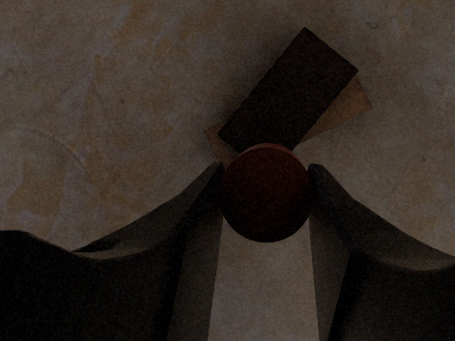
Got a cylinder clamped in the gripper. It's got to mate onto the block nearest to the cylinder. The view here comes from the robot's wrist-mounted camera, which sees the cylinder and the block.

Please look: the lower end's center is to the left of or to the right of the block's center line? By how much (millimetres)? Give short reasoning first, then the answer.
Lower end at (267,181), block at (286,102)
Gap along the axis ≈ 19.4 mm
Pushed straight on, it lands at (269,173)
Its miss has a component of 17.1 px to the left
Scale that way ≈ 2.32 px/mm
Offset = 17.1 / 2.32 = 7.4 mm
=> Left, 7.4 mm

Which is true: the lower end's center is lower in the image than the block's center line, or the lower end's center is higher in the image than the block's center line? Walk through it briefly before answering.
Lower end at (267,181), block at (286,102)
Gap along the axis ≈ 19.4 mm
Pushed straight on, it lands at (269,173)
Its miss has a component of 70.5 px toward the bottom of the picture
Scale that way ≈ 2.32 px/mm
Offset = 70.5 / 2.32 = 30.4 mm
=> Lower

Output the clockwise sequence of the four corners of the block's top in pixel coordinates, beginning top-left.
(304,25), (359,70), (269,179), (215,134)

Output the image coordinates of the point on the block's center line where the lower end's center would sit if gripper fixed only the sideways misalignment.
(287,102)
